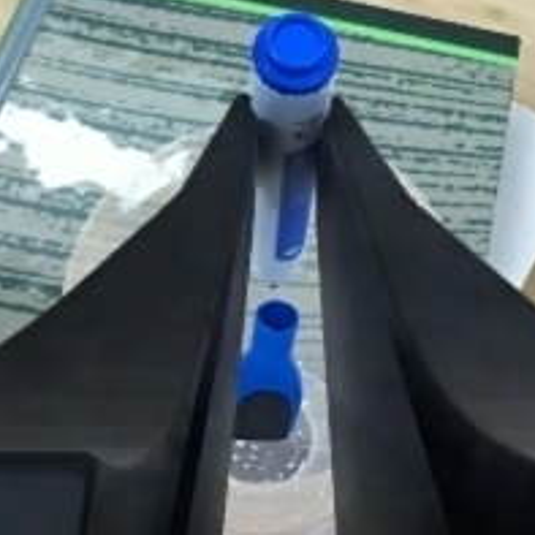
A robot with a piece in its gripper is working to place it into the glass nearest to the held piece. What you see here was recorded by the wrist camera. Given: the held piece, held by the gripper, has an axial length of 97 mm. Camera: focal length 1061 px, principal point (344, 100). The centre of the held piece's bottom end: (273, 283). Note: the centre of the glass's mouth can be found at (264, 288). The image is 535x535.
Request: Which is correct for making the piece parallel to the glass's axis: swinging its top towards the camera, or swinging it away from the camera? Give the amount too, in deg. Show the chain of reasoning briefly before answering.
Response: If it were straight, the piece would be seen about 23° from end-on
It's seen about 17° from end-on
Its top leans 23 - 17 = 6° towards the camera, so its leading end points away from the camera
Answer: 6° away
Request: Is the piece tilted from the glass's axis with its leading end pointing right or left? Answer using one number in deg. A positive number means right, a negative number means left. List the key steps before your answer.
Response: Leading end at (273, 283)
50 mm back along its center line: (282, 188)
If it were straight, that would be at (276, 157)
The difference has a component of 6.2 px right
At about 6.48 px/mm, that's 6.2 / 6.48 = 1.0 mm
Its top leans asin(1.0 / 50) = 1° that way, so its leading end points left
Answer: -1
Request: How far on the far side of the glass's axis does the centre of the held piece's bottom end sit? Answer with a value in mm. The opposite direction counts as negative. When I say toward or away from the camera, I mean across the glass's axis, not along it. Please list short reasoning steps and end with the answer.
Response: Leading end at (273, 283), glass at (264, 288)
Gap along the axis ≈ 4.6 mm
Pushed straight in, it lands at (273, 292)
Its miss has a component of 3.5 px towards the camera
Scale that way ≈ 4.72 px/mm
Offset = 3.5 / 4.72 = 0.7 mm
Answer: -0.7
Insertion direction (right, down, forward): [-0.07, 0.54, 0.84]
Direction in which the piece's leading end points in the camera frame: [-0.09, 0.44, 0.89]
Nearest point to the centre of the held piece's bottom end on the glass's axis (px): (264, 279)
